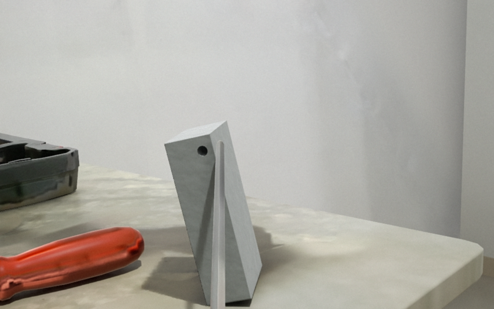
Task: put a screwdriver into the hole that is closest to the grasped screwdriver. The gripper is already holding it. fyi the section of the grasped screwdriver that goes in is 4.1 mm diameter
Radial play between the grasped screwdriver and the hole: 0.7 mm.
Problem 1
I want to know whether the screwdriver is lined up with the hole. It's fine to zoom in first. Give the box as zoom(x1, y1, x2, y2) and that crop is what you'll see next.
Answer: zoom(170, 90, 270, 190)
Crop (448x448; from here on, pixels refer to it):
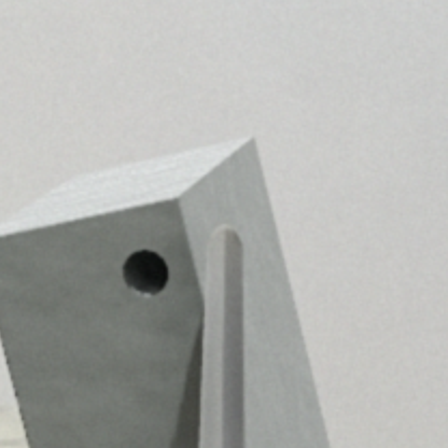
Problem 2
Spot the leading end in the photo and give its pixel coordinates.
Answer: (225,229)
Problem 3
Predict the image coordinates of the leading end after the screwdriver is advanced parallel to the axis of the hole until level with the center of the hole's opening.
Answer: (228,227)
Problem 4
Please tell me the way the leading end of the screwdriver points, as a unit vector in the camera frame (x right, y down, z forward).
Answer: [-0.04, -0.33, 0.94]
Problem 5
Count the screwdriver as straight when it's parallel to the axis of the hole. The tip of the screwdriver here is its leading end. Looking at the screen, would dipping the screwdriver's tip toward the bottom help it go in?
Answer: Yes
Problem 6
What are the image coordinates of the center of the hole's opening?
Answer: (145,273)
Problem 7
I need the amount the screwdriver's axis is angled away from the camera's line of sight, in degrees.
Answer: 18
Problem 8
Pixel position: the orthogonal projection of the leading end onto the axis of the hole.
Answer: (142,275)
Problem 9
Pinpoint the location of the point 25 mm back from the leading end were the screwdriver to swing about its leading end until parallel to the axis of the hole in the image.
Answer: (179,272)
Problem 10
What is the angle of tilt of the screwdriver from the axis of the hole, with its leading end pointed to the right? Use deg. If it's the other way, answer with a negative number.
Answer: -11
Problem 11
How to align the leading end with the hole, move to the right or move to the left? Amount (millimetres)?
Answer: 10 mm left
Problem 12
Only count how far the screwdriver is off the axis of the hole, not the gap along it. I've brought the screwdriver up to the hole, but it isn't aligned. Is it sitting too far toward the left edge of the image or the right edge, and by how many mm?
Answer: The right edge, 10 mm
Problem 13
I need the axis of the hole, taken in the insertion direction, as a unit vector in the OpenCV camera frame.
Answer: [0.15, -0.20, 0.97]
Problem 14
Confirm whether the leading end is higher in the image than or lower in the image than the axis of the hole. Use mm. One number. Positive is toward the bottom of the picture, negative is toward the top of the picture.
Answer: -6
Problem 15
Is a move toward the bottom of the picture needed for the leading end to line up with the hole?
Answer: Yes
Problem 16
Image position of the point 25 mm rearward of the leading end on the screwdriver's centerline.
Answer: (223,304)
